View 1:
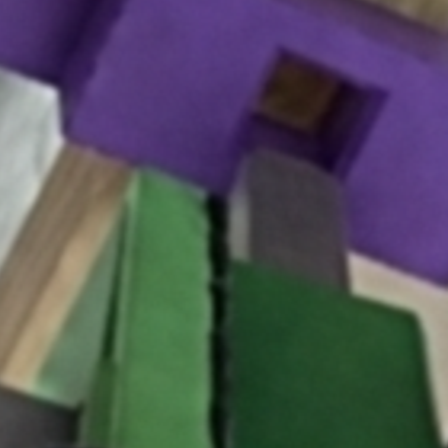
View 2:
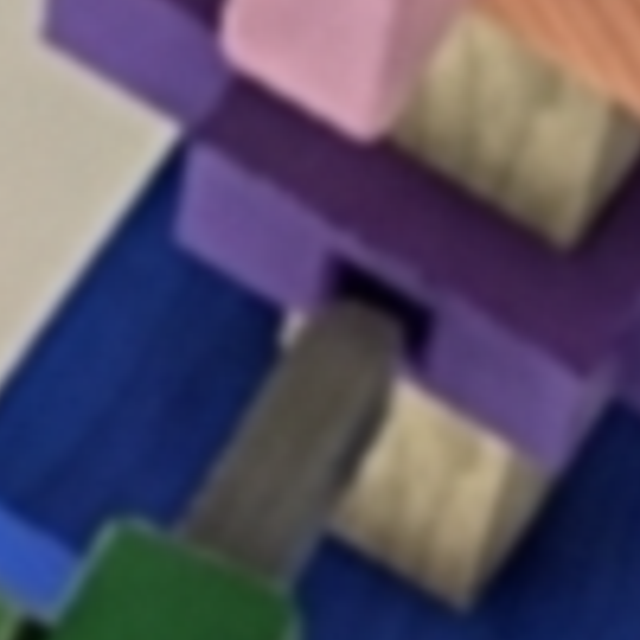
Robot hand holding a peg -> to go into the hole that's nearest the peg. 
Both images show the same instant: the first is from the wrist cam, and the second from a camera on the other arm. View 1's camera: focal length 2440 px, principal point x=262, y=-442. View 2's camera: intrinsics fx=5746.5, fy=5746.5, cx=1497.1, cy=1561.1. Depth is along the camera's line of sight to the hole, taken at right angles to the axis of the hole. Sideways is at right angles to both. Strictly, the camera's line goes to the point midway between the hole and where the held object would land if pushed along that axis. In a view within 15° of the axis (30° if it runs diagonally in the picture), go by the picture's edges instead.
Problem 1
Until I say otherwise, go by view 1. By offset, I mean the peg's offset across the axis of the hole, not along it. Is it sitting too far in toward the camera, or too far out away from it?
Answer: Too far out away from it
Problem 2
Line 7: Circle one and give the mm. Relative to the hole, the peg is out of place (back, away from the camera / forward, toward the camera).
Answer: Back, away from the camera, 2.6 mm
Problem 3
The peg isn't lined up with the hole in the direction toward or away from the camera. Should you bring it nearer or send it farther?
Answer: Nearer
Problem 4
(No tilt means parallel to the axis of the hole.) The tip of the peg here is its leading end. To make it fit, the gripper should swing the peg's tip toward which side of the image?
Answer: Left
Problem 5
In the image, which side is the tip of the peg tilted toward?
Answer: Right
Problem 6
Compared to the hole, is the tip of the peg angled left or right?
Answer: Right.
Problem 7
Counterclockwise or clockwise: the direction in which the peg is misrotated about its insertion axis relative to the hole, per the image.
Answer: counterclockwise
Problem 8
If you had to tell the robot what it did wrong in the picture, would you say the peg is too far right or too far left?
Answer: I'd say it's too far left.
